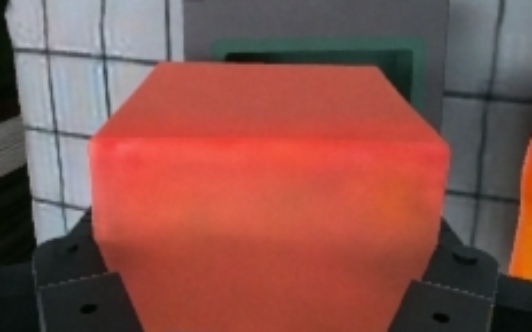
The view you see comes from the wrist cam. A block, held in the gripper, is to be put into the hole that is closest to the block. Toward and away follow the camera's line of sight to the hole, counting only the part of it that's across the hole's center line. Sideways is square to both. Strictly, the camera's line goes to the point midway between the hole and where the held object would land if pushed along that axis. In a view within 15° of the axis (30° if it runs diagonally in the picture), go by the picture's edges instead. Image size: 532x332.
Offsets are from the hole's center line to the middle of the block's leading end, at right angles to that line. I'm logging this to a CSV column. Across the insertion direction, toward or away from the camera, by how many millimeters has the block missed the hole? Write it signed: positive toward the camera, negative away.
12
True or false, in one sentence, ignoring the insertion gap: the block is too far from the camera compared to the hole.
False, it is not too far from the camera.
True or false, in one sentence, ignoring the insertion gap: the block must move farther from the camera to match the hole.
True, it must move farther from the camera.
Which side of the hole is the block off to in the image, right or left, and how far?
Left, 20 mm
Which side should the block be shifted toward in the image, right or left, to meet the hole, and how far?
Right, 20 mm
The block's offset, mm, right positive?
-20 mm
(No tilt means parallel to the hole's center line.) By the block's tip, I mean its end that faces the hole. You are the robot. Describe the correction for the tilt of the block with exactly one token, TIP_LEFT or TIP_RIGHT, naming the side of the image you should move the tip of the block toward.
TIP_LEFT
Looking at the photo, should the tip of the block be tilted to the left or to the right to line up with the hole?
To the left.
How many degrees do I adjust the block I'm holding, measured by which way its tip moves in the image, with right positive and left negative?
-9.4°
